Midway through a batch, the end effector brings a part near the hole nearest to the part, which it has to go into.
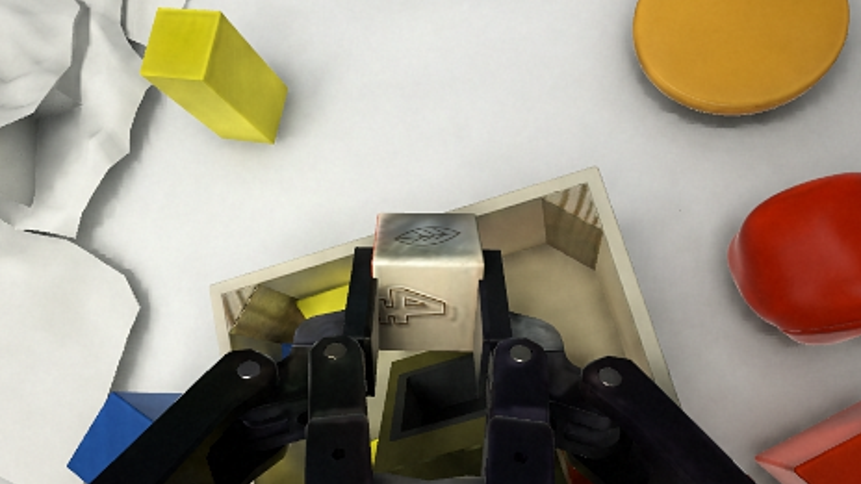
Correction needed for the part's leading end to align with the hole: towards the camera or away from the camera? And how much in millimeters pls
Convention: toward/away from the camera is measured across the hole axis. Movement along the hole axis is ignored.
Away, 2 mm
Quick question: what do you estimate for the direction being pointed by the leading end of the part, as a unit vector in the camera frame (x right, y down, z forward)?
[0.00, 0.85, 0.52]
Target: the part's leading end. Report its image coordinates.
(424, 321)
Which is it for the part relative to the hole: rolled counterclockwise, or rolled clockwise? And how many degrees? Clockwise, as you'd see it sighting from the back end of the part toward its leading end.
Counterclockwise, 1 deg
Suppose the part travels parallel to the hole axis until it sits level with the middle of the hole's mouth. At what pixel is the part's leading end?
(452, 391)
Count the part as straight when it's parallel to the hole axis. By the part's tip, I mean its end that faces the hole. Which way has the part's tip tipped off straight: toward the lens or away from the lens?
Away from the lens, by 15°.
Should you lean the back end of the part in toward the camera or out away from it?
away
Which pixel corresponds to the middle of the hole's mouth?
(451, 389)
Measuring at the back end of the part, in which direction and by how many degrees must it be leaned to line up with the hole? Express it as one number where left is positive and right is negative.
+18°
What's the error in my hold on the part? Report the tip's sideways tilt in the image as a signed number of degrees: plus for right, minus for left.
-18°
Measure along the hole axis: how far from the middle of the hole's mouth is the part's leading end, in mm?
26 mm
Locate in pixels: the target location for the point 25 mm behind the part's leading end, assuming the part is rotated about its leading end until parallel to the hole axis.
(396, 247)
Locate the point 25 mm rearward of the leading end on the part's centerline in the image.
(426, 249)
